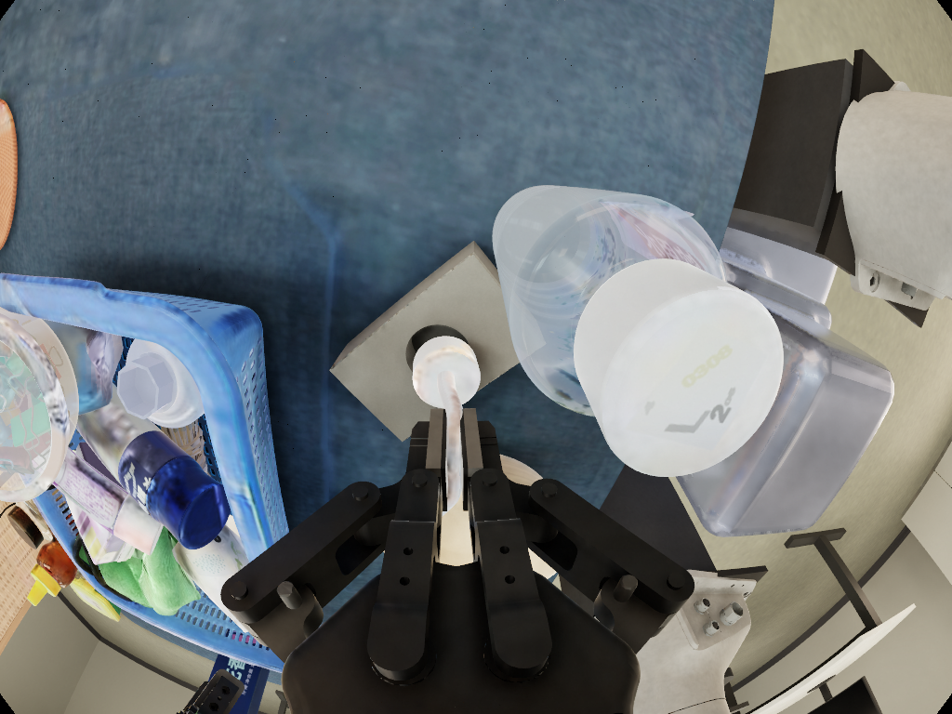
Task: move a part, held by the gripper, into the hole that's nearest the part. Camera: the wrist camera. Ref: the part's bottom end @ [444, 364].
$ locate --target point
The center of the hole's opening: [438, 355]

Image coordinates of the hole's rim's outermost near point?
[443, 325]
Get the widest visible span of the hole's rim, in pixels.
66 px
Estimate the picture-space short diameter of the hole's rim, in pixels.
59 px
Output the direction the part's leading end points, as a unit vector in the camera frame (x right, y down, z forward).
[-0.12, -0.42, 0.90]
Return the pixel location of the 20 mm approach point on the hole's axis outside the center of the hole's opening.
[434, 374]
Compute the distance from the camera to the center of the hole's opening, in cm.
19.7 cm
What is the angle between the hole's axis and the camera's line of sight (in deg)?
26°
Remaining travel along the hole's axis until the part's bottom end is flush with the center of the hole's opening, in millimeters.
2.4 mm
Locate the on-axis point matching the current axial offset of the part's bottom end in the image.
[438, 357]
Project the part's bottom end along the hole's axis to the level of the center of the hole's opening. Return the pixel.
[445, 362]
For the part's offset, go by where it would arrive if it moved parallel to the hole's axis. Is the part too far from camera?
Yes
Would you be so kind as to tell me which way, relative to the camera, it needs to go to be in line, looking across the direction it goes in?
Toward the camera
